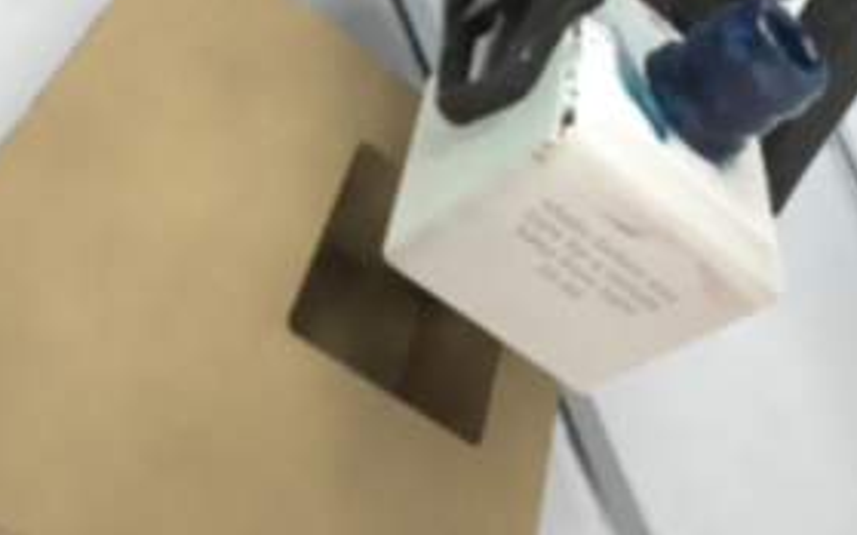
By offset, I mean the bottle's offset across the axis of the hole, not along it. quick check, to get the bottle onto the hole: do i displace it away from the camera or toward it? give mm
away from the camera, 4 mm
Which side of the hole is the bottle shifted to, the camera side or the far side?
The camera side, 4 mm.
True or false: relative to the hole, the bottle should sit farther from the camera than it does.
True
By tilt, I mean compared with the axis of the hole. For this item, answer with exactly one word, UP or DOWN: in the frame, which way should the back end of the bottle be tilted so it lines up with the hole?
DOWN
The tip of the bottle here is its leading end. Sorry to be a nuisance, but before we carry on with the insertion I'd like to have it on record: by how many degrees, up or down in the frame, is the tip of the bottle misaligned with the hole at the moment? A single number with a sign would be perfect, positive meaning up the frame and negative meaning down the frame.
-4°
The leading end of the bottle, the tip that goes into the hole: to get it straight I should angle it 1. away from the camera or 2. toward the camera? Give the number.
1
